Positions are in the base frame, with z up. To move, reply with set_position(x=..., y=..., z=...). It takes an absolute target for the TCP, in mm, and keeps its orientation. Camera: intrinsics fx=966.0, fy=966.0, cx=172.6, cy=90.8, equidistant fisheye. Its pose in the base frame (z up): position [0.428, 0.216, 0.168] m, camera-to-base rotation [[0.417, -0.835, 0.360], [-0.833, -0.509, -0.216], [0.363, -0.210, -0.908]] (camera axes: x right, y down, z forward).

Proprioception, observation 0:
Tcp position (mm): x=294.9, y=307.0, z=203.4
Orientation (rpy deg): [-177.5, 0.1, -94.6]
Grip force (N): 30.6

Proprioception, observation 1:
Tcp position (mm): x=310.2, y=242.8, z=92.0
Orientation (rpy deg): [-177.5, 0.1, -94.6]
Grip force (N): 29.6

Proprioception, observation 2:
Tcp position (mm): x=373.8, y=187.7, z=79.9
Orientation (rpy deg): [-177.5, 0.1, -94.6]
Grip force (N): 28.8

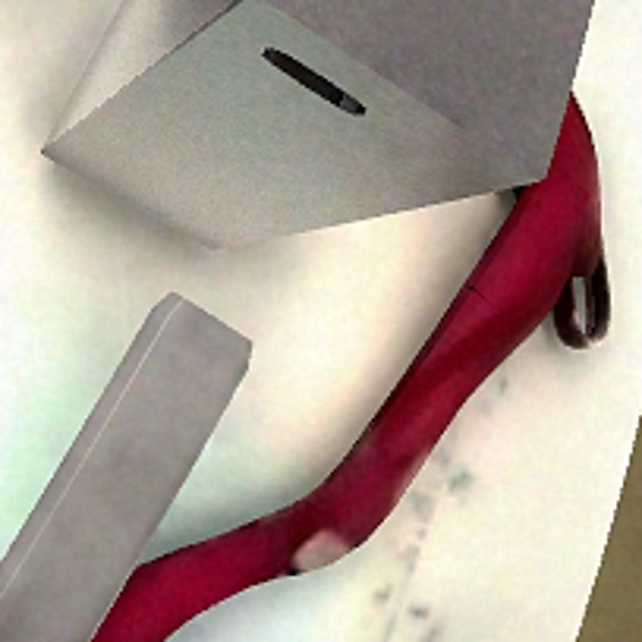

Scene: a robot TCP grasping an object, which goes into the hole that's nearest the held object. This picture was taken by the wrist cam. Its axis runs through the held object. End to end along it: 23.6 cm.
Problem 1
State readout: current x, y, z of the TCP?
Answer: x=373.8, y=187.7, z=79.9

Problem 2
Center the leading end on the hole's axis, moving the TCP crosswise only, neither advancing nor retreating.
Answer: set_position(x=373.8, y=188.2, z=80.5)

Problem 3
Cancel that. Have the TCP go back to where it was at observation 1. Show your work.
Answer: Now at x=373.8, y=187.7, z=79.9
Move by x=-63.6, y=55.1, z=12.1
x: 373.8 - 63.6 = 310.2
y: 187.7 + 55.1 = 242.8
z: 79.9 + 12.1 = 92.0
So: set_position(x=310.2, y=242.8, z=92.0)
